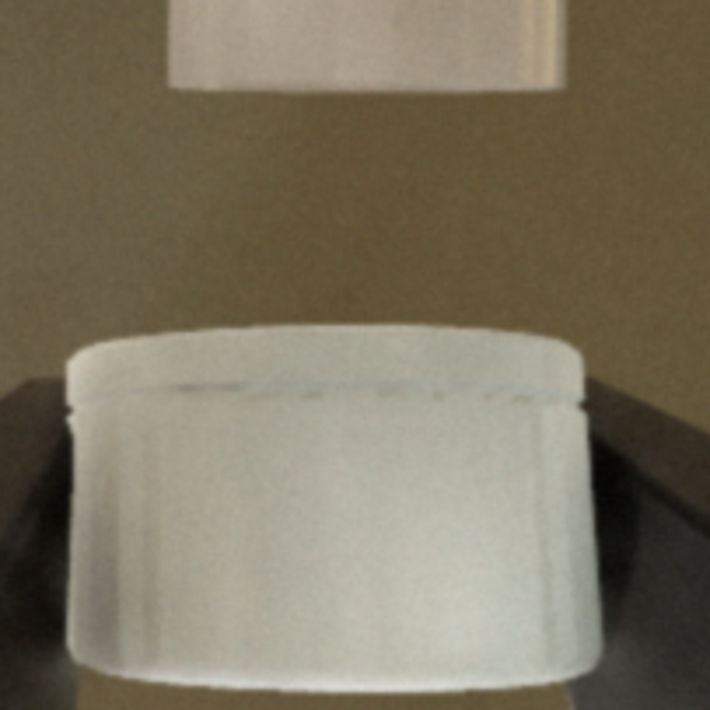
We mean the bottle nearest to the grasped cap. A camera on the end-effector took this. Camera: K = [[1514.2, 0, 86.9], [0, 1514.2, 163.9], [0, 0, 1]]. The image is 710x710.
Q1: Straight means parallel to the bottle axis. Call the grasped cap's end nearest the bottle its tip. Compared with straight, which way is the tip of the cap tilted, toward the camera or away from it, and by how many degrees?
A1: Away from the camera, 14°
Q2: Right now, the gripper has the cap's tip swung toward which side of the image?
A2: Left
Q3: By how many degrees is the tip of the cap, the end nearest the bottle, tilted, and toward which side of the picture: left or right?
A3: 3° to the left
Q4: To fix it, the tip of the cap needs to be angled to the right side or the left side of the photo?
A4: It needs to be angled to the right side.
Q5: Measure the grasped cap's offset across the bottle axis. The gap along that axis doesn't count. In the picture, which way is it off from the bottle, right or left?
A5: left
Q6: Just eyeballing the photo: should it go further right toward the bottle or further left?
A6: It should go further right.
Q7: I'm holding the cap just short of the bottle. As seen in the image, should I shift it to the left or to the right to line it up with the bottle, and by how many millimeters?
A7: To the right, 2.6 mm
